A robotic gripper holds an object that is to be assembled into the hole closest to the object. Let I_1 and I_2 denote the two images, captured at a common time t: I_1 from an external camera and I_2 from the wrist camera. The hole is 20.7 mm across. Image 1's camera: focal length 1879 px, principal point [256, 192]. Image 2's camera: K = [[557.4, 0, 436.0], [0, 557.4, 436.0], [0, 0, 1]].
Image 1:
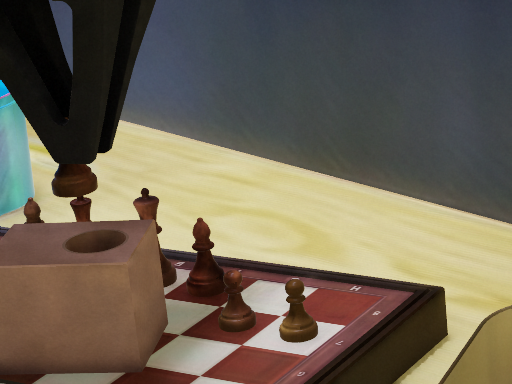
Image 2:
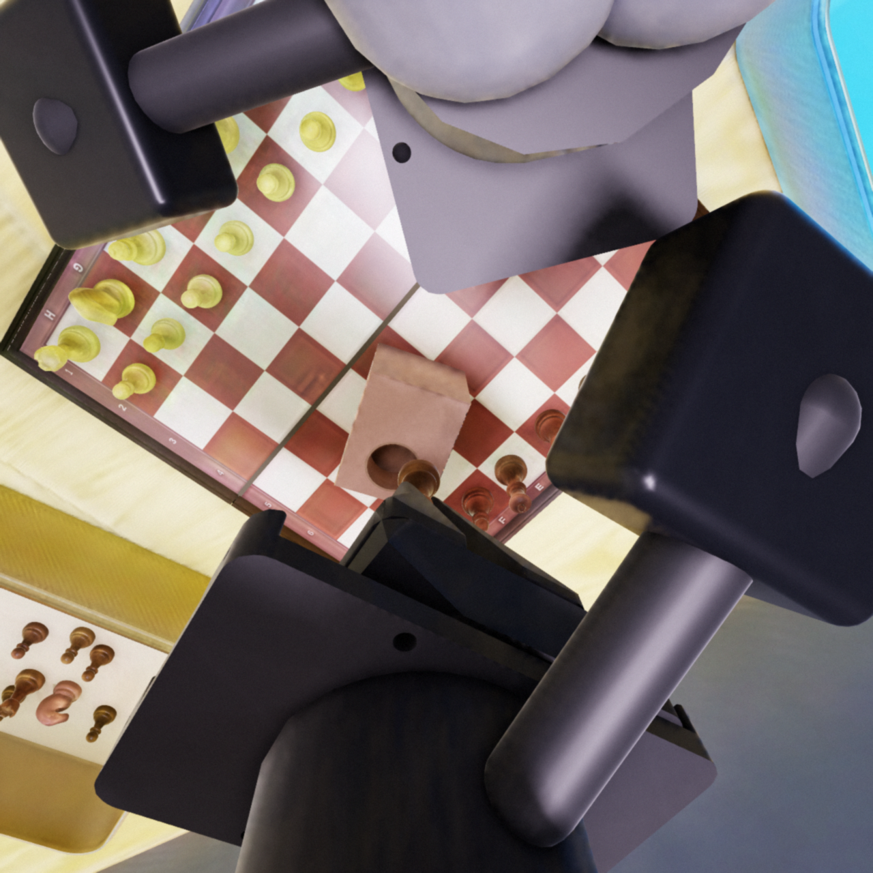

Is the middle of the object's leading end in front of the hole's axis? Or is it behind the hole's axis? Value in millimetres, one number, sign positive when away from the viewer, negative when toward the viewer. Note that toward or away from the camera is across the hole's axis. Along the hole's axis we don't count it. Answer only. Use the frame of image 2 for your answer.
-4.8
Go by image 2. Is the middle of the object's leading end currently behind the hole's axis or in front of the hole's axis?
in front
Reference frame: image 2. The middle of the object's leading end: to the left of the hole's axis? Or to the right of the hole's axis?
right
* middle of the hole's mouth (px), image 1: [95, 241]
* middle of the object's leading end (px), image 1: [75, 190]
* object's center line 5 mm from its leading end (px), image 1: [73, 176]
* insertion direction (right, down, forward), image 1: [0.10, 0.94, 0.33]
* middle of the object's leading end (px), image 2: [419, 477]
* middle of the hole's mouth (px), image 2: [393, 467]
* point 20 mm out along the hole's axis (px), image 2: [390, 493]
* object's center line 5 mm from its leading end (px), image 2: [419, 484]
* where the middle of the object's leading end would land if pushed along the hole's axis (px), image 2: [419, 458]
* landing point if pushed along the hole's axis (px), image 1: [81, 232]
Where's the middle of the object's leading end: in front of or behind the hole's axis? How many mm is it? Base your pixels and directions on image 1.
10.4 mm behind
